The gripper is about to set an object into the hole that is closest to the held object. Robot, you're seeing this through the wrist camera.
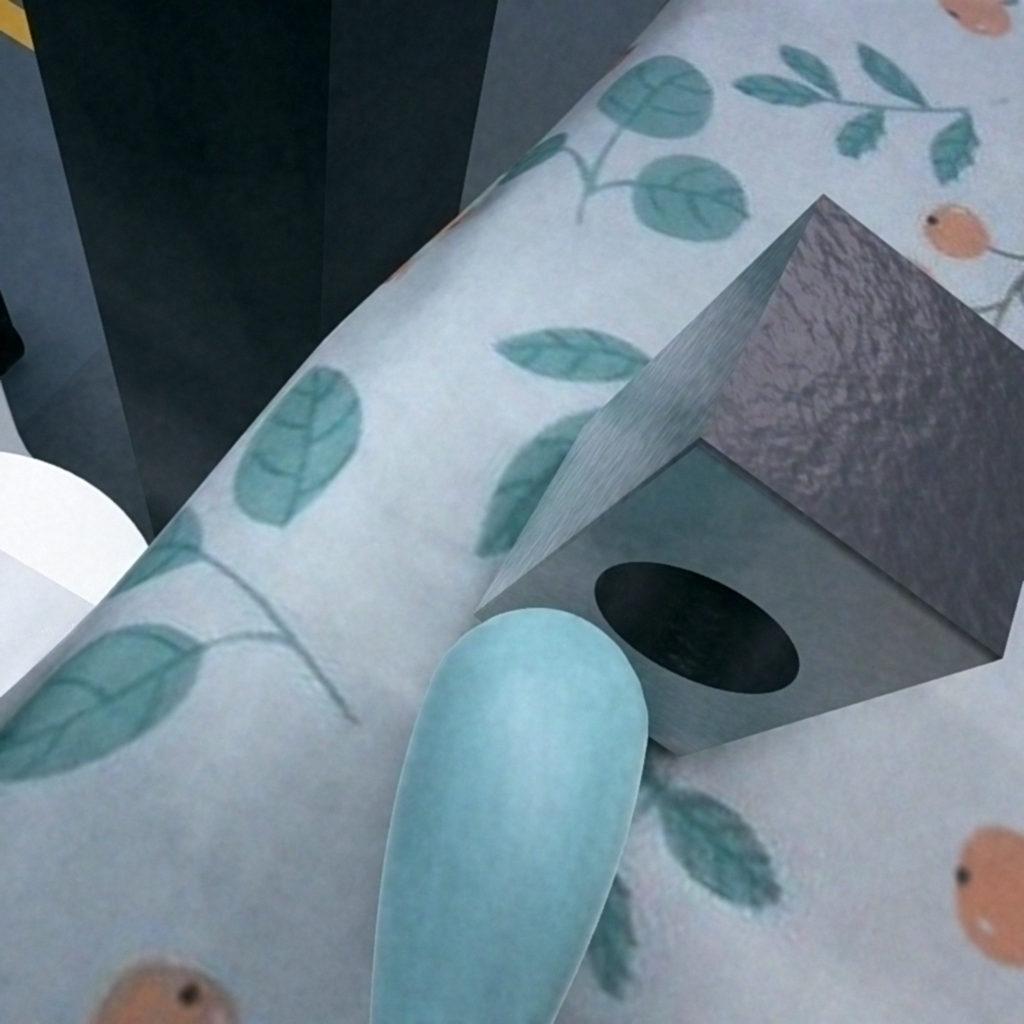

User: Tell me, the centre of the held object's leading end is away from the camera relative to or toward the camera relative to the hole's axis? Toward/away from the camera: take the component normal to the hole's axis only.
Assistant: Toward
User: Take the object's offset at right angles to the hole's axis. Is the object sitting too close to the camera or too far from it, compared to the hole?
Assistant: Too close
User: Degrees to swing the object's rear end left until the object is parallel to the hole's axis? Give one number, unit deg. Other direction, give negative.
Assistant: 11
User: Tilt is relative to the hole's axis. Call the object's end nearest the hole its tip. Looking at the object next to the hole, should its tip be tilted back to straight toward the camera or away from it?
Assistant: Its tip should be tilted back away from the camera.
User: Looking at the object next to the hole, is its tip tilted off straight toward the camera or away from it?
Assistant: Its tip is tilted off toward the camera.
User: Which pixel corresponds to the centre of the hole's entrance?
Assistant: (693, 630)
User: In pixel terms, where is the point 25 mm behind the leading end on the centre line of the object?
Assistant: (519, 781)
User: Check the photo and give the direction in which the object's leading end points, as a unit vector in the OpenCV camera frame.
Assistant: [0.27, -0.84, 0.47]
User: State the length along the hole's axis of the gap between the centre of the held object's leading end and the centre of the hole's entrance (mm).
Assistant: 9.4
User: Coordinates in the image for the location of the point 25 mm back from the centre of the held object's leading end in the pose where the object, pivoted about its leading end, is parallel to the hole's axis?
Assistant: (486, 764)
